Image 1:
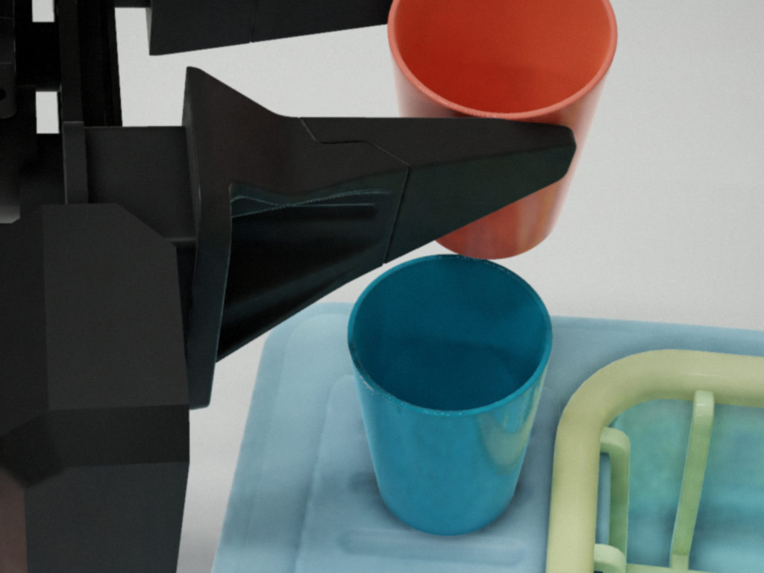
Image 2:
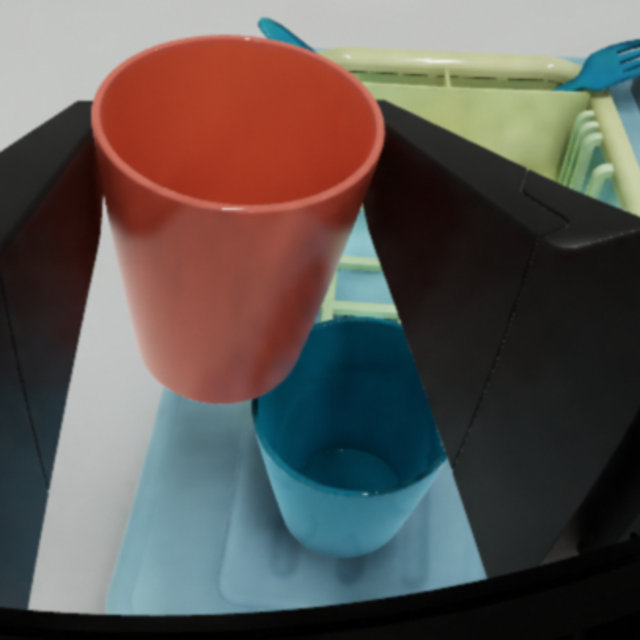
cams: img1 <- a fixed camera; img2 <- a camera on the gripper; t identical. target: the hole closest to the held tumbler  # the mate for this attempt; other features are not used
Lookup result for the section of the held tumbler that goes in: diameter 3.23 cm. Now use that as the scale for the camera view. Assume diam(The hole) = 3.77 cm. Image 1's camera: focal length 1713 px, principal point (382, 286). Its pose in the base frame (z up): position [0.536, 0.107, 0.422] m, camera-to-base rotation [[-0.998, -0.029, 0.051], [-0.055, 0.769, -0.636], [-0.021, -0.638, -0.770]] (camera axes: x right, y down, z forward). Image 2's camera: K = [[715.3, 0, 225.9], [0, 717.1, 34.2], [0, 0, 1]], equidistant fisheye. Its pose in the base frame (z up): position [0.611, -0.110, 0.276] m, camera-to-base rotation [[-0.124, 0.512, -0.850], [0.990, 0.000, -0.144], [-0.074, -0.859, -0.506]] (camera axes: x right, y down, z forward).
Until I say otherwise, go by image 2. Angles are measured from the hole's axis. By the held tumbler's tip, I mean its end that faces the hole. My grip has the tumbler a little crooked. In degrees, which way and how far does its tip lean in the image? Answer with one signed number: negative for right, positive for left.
7.7°

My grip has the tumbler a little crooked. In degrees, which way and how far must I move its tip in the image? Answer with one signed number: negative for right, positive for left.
-7.7°

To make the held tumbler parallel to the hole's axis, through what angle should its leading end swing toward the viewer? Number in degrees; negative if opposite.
-0.9

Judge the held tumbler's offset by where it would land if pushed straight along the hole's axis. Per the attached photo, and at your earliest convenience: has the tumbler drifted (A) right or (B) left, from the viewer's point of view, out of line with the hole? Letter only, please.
B

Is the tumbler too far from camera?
Yes

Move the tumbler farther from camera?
No
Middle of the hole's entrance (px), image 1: (449, 331)
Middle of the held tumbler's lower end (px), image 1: (487, 198)
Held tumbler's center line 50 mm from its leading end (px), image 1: (501, 37)
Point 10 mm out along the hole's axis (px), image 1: (450, 299)
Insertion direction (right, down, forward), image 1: [0.02, 0.64, 0.77]
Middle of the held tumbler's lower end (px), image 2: (218, 336)
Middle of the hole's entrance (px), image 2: (359, 399)
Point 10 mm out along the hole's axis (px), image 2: (363, 372)
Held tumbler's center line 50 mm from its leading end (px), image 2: (237, 125)
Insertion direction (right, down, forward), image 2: [0.07, 0.86, 0.51]
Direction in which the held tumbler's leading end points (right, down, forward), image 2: [-0.06, 0.86, 0.50]
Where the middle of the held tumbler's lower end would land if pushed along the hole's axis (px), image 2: (222, 365)
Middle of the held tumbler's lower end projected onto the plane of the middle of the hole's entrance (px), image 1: (486, 231)
